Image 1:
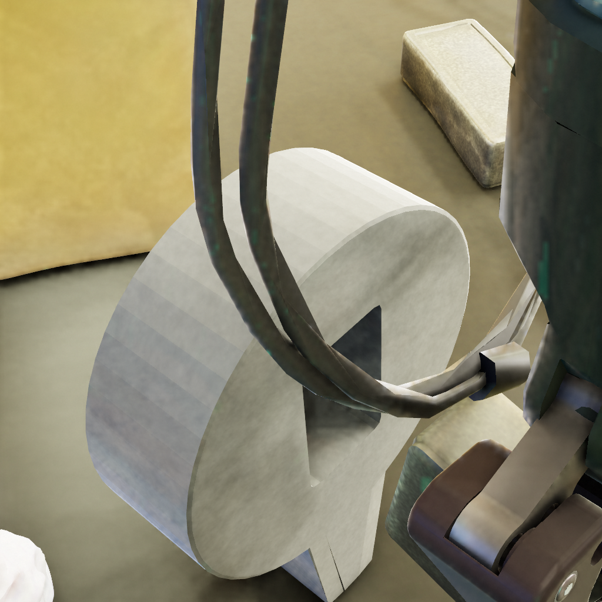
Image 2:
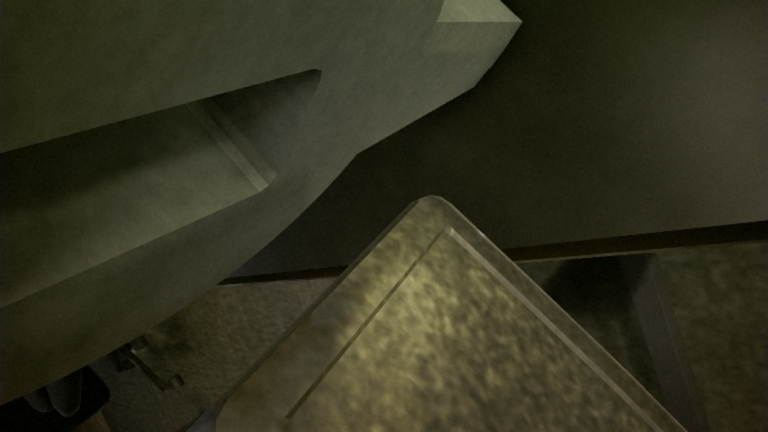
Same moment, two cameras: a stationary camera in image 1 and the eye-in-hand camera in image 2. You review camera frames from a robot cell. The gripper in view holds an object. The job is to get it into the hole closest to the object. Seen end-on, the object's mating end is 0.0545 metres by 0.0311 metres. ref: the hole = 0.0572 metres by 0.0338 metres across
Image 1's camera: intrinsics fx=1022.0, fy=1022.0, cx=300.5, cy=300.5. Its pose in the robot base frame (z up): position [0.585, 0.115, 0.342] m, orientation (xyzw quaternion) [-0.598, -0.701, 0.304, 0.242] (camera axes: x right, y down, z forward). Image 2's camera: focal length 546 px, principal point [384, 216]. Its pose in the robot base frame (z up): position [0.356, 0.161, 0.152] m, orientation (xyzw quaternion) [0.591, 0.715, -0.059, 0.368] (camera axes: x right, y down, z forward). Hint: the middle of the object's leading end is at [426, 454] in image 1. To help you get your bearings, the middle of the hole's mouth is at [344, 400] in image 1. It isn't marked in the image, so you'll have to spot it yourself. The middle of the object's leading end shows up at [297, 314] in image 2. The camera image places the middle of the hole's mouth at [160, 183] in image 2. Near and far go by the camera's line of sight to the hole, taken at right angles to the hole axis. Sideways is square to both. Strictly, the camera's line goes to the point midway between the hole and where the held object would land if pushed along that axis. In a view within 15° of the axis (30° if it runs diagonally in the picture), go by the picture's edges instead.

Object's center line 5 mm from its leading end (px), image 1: [439, 466]
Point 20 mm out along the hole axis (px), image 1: [398, 435]
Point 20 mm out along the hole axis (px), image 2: [240, 282]
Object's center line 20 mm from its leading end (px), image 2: [395, 414]
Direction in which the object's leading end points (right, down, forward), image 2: [-0.70, -0.71, 0.04]
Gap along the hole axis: 29 mm
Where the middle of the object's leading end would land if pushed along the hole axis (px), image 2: [179, 170]
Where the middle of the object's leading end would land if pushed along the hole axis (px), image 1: [348, 402]
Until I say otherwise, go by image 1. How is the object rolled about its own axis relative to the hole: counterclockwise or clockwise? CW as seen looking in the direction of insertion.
Clockwise
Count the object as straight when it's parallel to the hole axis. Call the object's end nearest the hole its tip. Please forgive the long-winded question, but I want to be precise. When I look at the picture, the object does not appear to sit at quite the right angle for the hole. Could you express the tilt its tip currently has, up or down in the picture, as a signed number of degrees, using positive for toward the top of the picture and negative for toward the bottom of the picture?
+8°
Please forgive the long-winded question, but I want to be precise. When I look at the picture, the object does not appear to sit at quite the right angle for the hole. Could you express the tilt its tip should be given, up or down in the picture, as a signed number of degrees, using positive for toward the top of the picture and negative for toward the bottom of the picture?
-8°
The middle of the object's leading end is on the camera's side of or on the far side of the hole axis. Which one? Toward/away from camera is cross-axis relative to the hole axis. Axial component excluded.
Far side
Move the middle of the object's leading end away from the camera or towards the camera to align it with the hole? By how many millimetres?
Towards, 3 mm
